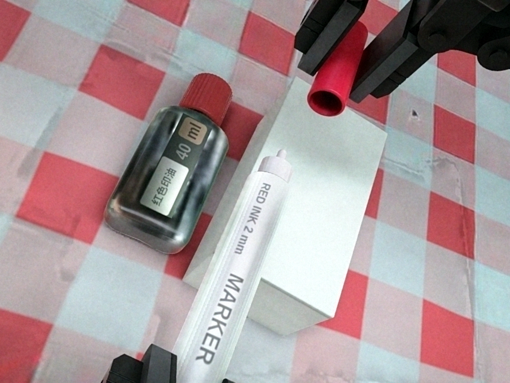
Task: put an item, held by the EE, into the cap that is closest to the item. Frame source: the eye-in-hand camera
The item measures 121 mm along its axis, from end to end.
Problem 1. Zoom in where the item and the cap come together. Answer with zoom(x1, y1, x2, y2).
zoom(180, 40, 410, 270)
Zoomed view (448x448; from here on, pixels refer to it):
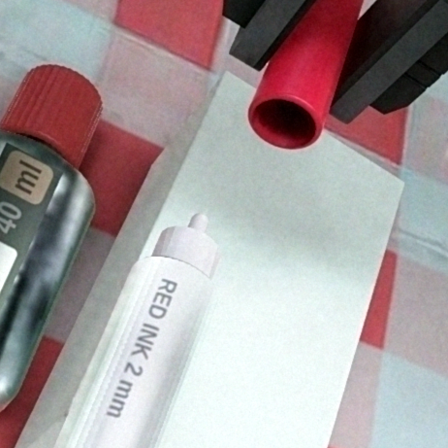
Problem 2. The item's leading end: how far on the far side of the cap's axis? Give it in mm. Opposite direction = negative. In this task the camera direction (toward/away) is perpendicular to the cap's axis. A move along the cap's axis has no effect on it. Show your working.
Leading end at [202, 215], cap at [283, 124]
Gap along the axis ≈ 27.1 mm
Pushed straight in, it lands at [248, 102]
Its miss has a component of 7.4 px to the near side
Scale that way ≈ 3.87 px/mm
Offset = 7.4 / 3.87 = 1.9 mm
=> -1.9
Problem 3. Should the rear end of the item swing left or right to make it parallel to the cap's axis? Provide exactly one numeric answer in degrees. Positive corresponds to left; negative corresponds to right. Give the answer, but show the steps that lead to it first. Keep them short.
Leading end at [202, 215]
30 mm back along its center line: [142, 364]
If it were straight, that would be at [141, 363]
The difference has a component of 1.1 px right
At about 6.62 px/mm, that's 1.1 / 6.62 = 0.2 mm
Its rear end leans asin(0.2 / 30) = 0° that way
=> 0
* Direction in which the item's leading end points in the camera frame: [0.33, -0.79, 0.51]
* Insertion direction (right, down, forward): [0.34, -0.79, 0.52]
